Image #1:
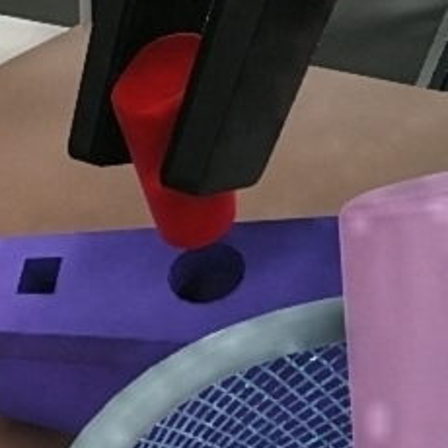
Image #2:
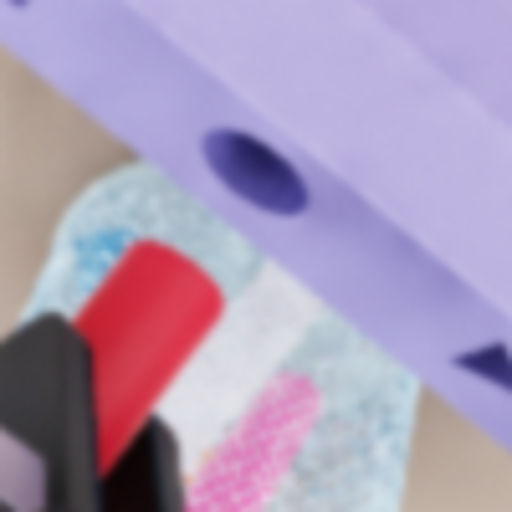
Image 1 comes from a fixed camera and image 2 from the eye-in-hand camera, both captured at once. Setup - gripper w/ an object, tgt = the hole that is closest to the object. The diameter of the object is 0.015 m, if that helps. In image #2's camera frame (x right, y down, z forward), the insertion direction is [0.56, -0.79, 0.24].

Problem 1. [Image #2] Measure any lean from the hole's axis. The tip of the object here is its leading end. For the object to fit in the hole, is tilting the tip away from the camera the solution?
Yes
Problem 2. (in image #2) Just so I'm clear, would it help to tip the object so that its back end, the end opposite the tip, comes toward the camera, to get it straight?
Yes
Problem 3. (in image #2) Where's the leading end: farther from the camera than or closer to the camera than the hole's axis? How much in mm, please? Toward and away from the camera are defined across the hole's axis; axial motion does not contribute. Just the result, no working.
1.6 mm closer
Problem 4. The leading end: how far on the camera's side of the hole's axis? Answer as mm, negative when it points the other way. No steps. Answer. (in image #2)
1.6
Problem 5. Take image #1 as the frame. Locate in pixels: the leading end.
[196, 220]
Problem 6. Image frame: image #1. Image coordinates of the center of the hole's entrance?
[205, 272]
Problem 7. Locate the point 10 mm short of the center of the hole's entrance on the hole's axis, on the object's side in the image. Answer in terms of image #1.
[201, 248]
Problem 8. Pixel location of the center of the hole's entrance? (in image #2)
[254, 173]
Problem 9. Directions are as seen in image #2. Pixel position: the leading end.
[181, 272]
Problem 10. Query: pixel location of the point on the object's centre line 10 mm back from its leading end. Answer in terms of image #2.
[136, 332]
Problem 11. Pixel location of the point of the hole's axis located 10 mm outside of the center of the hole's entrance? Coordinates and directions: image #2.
[214, 230]
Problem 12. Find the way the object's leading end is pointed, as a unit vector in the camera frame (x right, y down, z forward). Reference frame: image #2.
[0.59, -0.79, 0.19]
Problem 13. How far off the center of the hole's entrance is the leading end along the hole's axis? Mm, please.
18.1 mm
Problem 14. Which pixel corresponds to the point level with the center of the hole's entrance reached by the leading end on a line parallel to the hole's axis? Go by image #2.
[255, 166]
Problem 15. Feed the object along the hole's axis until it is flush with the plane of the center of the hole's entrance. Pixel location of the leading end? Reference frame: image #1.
[203, 266]
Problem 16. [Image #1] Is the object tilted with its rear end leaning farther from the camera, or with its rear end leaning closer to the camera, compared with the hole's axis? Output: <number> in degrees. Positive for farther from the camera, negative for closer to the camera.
-2.7
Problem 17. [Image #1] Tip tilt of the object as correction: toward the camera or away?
As correction, the tip should be tilted 2.7° toward the camera.
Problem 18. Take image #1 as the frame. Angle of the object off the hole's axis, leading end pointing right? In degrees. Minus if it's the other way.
2.0
